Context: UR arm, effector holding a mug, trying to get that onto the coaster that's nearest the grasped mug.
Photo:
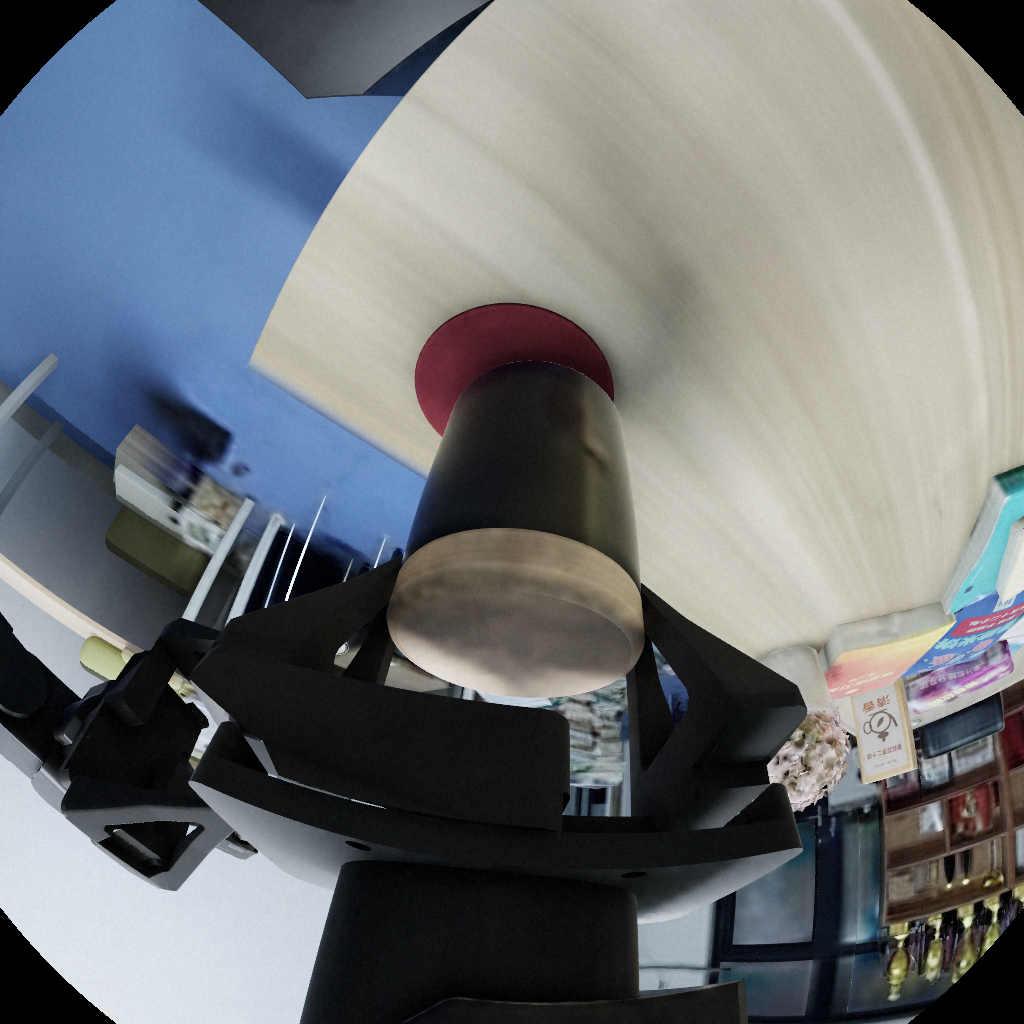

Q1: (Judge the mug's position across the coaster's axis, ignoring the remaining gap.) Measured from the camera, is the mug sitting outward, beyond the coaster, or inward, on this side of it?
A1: Outward

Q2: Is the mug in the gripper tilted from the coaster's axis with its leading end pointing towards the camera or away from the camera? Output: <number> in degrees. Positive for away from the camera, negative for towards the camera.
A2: 5
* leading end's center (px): (535, 438)
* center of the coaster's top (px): (513, 396)
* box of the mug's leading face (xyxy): [449, 359, 623, 502]
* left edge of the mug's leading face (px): (448, 427)
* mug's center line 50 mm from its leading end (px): (527, 520)
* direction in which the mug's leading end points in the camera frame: [0.10, -0.72, 0.69]
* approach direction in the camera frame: [0.11, -0.77, 0.63]
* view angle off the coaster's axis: 36°

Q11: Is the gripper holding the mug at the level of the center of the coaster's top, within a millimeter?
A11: no
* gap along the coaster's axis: 15.9 mm
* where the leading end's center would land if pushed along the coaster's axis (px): (538, 417)
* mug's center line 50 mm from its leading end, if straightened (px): (526, 527)
